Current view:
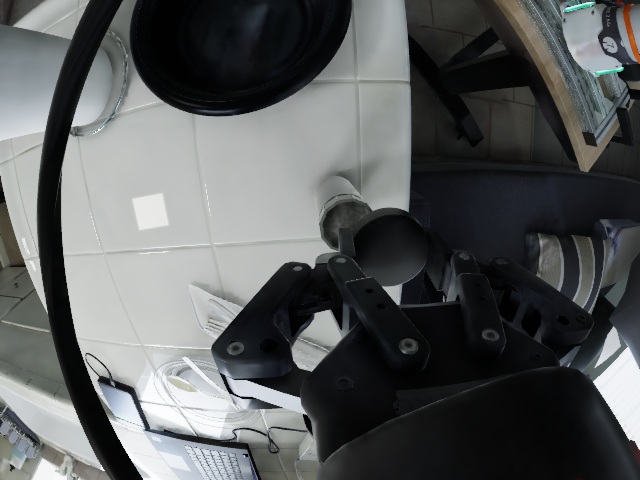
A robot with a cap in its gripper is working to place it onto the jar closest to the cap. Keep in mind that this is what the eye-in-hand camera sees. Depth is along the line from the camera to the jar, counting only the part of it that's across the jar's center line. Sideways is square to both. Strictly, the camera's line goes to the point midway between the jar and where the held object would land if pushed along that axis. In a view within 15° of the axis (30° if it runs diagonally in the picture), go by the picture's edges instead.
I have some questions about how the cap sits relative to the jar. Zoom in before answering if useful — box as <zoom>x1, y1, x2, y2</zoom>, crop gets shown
<zoom>250, 150, 430, 330</zoom>
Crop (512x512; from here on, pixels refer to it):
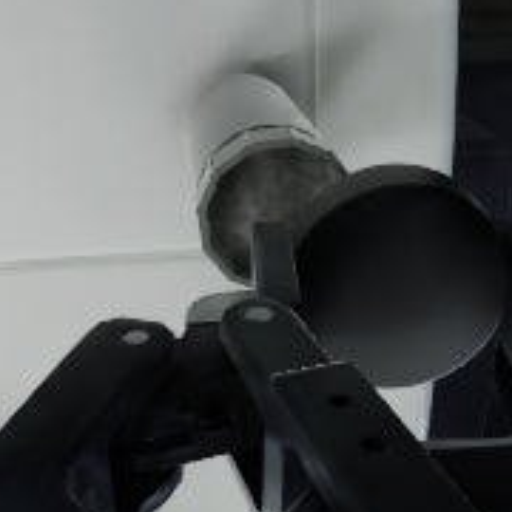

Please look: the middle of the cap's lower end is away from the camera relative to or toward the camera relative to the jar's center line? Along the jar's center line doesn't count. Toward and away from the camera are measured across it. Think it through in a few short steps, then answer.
Leading end at x=390, y=265, jar at x=280, y=218
Gap along the axis ≈ 28.5 mm
Pushed straight on, it lands at x=357, y=218
Its miss has a component of 38.0 px away from the camera
Scale that way ≈ 3.86 px/mm
Offset = 38.0 / 3.86 = 9.8 mm
=> Away

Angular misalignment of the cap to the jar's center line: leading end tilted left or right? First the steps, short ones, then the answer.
Leading end at x=390, y=265
10 mm back along its center line: x=398, y=288
If it were straight, that would be at x=404, y=286
The difference has a component of 5.7 px left
At about 5.05 px/mm, that's 5.7 / 5.05 = 1.1 mm
Its rear end leans asin(1.1 / 10) = 6° that way, so its leading end points right
=> Right
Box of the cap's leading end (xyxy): [282, 162, 493, 357]
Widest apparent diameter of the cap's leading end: 214 px
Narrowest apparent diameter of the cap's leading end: 190 px
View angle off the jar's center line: 22 degrees
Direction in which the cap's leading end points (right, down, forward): [0.04, -0.44, 0.90]
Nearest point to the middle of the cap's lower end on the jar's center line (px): x=302, y=267
